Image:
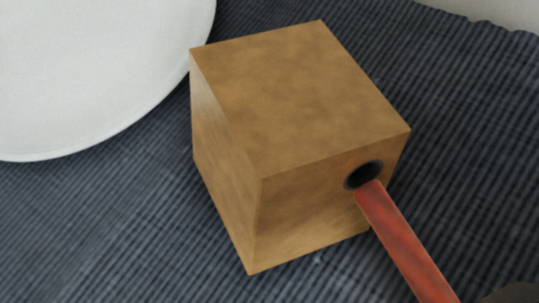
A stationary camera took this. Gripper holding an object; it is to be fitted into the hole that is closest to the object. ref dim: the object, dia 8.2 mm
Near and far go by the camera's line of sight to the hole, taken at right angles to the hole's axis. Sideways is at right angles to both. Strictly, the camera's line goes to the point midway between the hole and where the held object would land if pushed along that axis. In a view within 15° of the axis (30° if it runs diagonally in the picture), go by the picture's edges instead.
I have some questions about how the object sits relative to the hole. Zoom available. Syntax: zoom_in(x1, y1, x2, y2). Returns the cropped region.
zoom_in(280, 150, 430, 300)
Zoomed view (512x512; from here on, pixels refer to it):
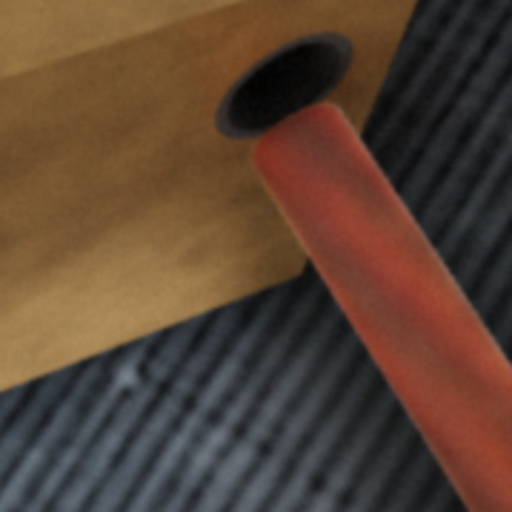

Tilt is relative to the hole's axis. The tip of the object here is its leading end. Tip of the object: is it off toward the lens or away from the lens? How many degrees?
Toward the lens, 7.0°

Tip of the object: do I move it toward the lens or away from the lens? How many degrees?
Away from the lens, 7.0°
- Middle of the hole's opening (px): [284, 87]
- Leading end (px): [292, 132]
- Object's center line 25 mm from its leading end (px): [471, 408]
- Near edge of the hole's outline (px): [267, 62]
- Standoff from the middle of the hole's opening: 3.6 mm
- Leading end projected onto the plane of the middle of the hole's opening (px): [268, 97]
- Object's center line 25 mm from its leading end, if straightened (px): [474, 396]
